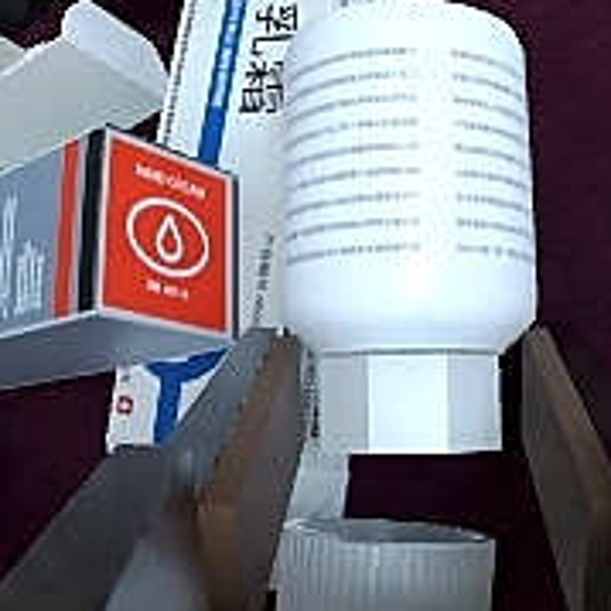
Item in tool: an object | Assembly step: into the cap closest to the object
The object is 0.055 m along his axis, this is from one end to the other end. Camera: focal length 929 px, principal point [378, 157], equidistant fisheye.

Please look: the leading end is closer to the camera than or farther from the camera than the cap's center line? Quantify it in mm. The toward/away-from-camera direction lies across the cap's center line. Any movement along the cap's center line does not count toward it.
Hard to tell from this view: somewhere between 17 mm closer and 2 mm farther. A closer look or another angle would help.
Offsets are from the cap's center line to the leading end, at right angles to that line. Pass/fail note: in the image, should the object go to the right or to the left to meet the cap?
To the left
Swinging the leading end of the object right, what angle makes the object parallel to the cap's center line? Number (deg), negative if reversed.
-5
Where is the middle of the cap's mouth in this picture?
[389, 530]
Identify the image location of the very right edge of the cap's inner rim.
[482, 536]
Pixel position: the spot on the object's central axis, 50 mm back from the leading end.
[404, 79]
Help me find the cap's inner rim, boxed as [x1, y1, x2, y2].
[297, 518, 481, 542]
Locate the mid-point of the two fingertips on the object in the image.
[412, 387]
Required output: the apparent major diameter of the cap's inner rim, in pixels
184 px
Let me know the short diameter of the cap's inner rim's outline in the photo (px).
19 px
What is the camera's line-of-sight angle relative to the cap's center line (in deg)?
84°
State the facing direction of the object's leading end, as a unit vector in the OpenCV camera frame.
[0.01, 0.96, -0.28]
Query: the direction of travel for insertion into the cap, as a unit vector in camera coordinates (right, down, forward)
[-0.08, 0.95, -0.29]
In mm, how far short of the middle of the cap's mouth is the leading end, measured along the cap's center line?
12 mm
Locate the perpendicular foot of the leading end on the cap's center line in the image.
[396, 448]
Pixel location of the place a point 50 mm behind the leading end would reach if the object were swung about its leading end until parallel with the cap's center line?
[436, 82]
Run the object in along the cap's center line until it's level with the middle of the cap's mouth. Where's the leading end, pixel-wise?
[403, 539]
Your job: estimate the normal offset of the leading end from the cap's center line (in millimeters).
10 mm
